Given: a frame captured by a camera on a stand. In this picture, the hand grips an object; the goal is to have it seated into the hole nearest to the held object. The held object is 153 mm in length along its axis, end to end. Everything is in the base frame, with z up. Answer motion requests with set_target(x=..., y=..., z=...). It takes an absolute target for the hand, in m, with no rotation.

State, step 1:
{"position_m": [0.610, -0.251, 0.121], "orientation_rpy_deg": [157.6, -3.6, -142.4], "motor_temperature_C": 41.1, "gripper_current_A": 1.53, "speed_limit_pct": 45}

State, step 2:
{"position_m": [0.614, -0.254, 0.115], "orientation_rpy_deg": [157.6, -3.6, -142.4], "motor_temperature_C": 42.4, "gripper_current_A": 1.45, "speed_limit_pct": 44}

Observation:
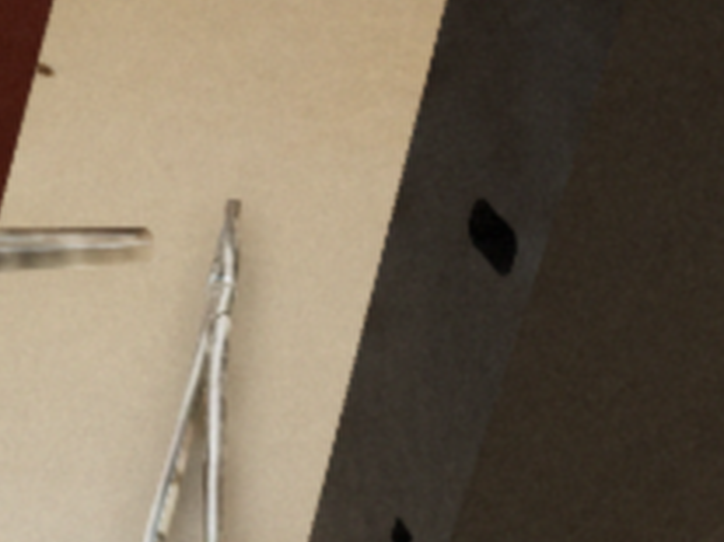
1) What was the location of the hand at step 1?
[0.610, -0.251, 0.121]
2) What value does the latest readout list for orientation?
[157.6, -3.6, -142.4]
